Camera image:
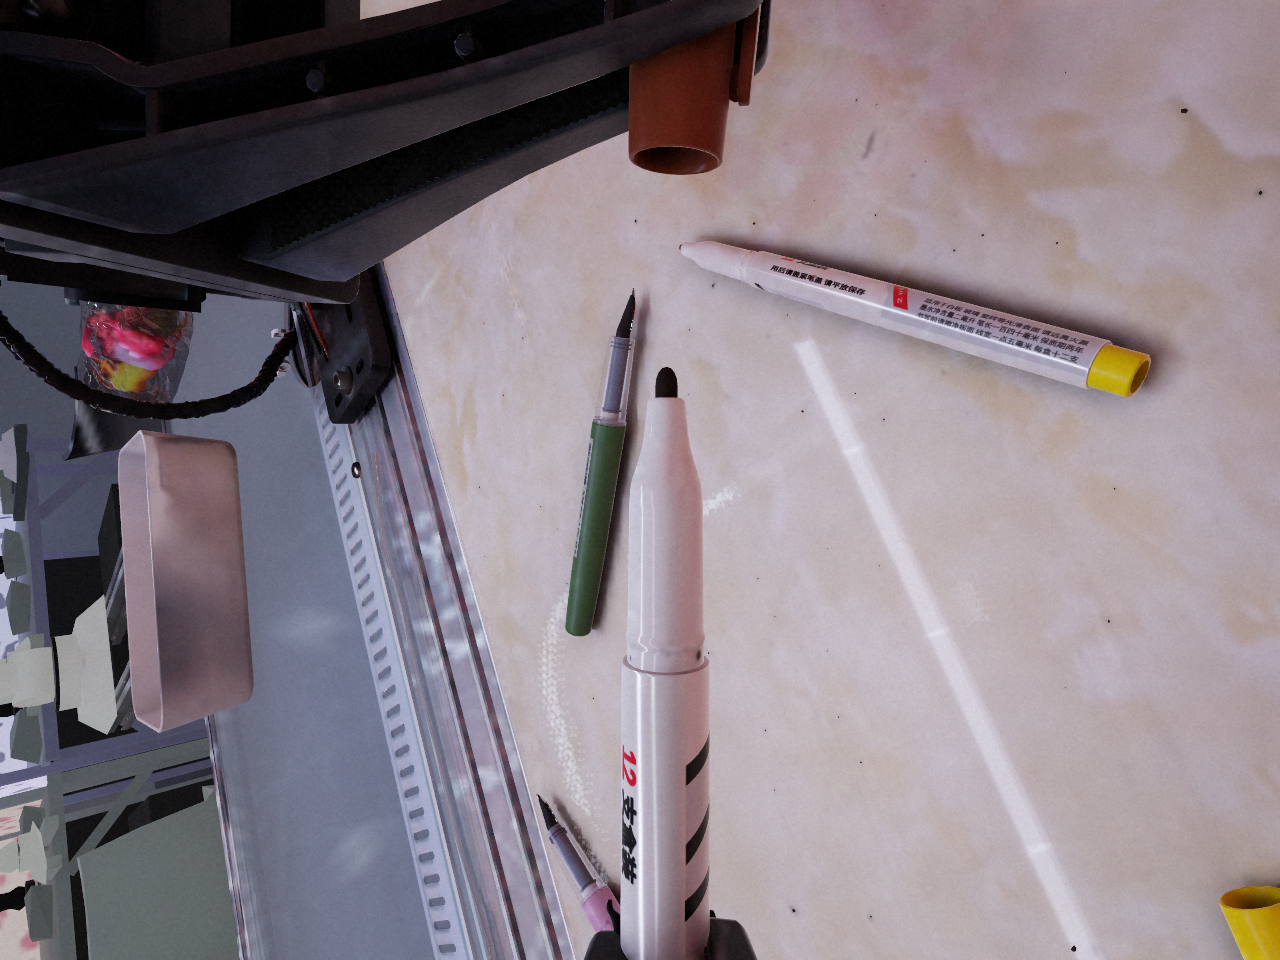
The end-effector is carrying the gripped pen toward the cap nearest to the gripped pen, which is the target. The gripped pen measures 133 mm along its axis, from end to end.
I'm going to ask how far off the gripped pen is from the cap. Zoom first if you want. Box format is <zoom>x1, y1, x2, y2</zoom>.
<zoom>290, 0, 1040, 750</zoom>
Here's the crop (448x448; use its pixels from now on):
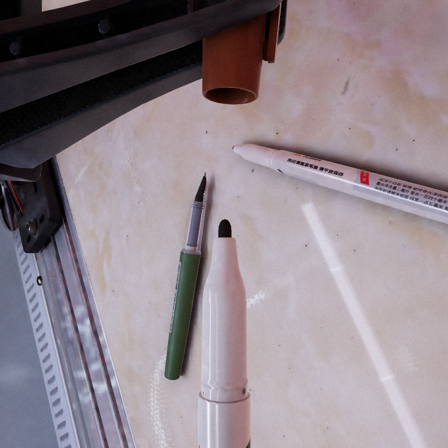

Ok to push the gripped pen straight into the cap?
Not yet. Swing the gripped pen's tail end 3 degrees left, pivoting on its leading end. Shift the gripped pen 5.3 mm to the far side. Then guide it straight in.
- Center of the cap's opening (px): (230, 96)
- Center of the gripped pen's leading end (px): (224, 219)
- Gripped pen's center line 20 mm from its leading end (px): (224, 327)
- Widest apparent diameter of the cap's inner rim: 49 px
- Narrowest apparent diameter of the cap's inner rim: 16 px
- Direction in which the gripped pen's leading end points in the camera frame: [0.00, -1.00, -0.08]
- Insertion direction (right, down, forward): [0.06, -0.99, -0.11]
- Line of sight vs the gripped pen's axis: 86 degrees
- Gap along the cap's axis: 23.3 mm
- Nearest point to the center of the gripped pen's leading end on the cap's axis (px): (222, 220)
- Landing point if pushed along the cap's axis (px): (232, 86)
